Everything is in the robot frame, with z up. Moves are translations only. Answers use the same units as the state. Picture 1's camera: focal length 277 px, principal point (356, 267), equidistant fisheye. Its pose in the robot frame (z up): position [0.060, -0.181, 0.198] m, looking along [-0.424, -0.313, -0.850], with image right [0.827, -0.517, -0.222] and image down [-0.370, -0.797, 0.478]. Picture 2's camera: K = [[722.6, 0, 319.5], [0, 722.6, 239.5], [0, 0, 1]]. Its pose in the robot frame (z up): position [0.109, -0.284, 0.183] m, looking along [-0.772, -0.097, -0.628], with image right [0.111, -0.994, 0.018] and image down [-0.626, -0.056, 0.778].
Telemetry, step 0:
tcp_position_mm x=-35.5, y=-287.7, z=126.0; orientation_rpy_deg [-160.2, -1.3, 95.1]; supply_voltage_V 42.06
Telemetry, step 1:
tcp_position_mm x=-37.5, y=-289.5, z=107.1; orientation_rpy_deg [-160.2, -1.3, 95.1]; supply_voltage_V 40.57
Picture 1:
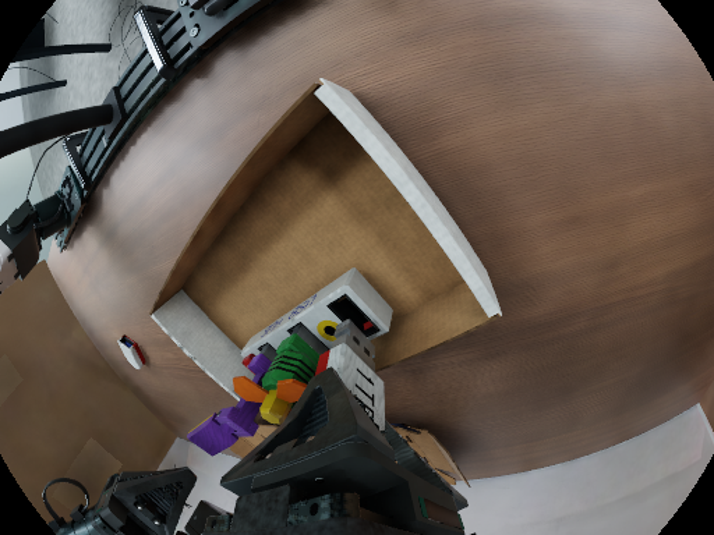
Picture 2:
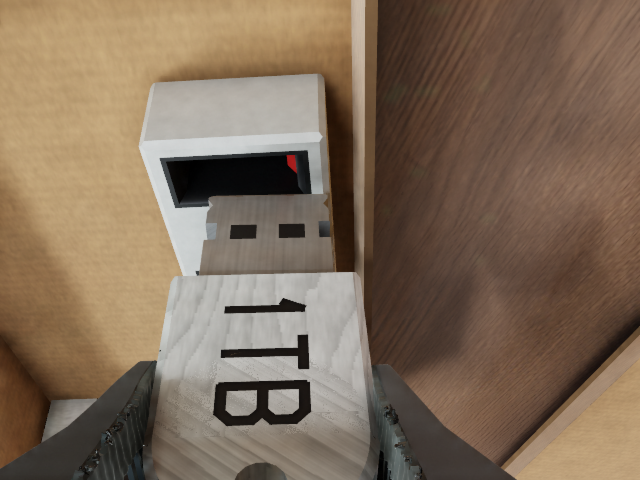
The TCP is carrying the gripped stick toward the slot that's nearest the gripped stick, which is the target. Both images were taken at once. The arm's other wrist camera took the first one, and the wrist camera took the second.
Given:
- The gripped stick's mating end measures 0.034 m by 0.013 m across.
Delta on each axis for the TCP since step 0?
x=-2.0, y=-1.8, z=-18.9
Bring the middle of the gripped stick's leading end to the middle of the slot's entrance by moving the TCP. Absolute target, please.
x=-36.2, y=-279.9, z=97.2
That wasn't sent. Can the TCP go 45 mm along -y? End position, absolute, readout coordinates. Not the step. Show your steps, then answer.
Now at x=-37.5, y=-289.5, z=107.1
Move by x=0.0, y=-45.0, z=0.0
x: -37.5 + 0.0 = -37.5
y: -289.5 - 45.0 = -334.5
z: 107.1 + 0.0 = 107.1
So: x=-37.5, y=-334.5, z=107.1
